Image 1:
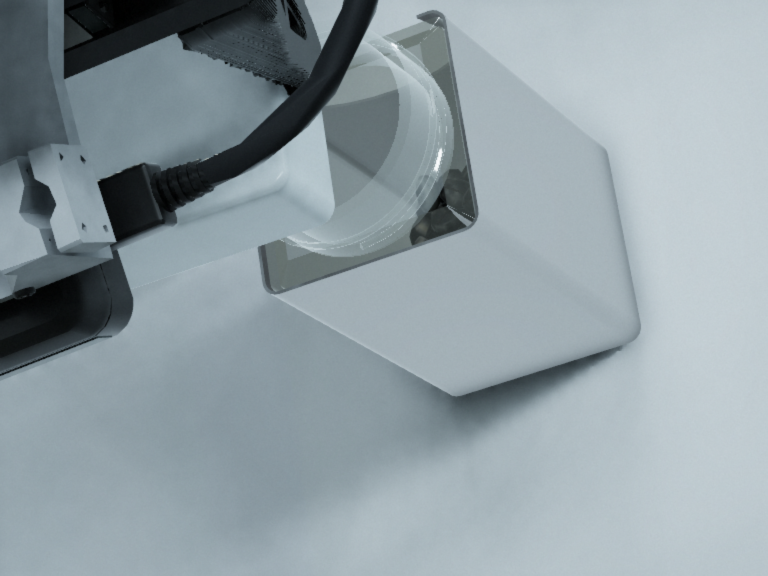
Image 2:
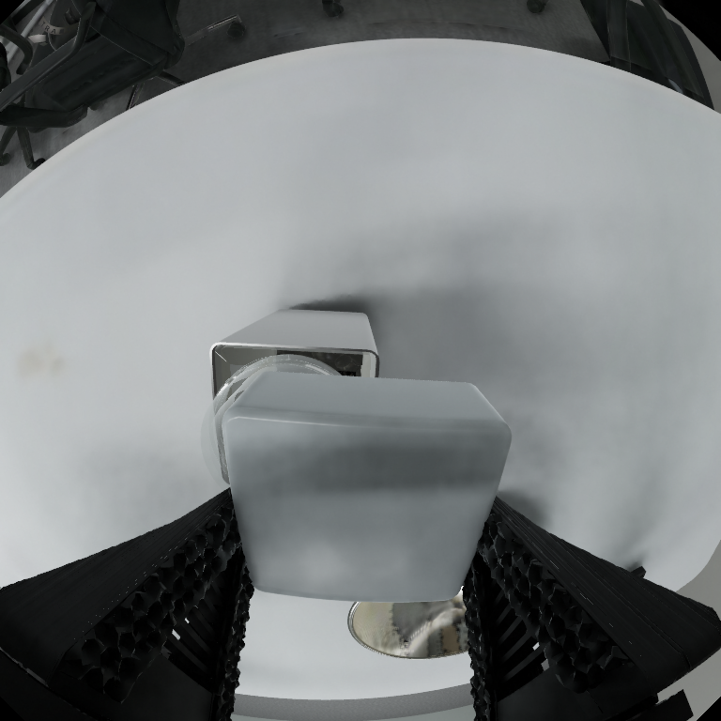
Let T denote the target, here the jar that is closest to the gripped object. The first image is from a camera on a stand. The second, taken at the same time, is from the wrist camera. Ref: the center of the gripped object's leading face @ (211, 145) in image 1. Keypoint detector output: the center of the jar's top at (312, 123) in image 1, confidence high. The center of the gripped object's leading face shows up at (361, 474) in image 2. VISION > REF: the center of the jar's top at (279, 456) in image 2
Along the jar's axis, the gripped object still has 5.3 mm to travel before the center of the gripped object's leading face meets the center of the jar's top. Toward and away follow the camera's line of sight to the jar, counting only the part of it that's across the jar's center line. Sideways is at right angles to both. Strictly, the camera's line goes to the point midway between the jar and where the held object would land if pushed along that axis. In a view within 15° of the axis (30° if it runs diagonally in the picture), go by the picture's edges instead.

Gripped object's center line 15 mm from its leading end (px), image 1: (179, 122)
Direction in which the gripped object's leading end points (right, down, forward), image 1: [0.44, 0.31, 0.85]
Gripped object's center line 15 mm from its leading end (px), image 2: (361, 508)
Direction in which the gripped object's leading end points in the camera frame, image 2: [0.01, -0.28, 0.96]
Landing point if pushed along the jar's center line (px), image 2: (361, 465)
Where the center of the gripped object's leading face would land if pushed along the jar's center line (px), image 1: (222, 152)
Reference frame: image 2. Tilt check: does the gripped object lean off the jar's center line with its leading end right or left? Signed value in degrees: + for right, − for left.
1
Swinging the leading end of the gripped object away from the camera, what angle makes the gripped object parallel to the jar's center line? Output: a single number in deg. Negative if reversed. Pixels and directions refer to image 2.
1
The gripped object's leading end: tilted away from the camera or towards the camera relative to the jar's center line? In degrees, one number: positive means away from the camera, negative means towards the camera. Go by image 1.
0
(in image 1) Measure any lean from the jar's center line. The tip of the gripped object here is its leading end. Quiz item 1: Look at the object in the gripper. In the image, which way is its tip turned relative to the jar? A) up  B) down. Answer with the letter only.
B
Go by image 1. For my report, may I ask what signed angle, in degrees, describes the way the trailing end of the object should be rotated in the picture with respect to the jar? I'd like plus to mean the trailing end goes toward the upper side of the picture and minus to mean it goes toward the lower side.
-2°
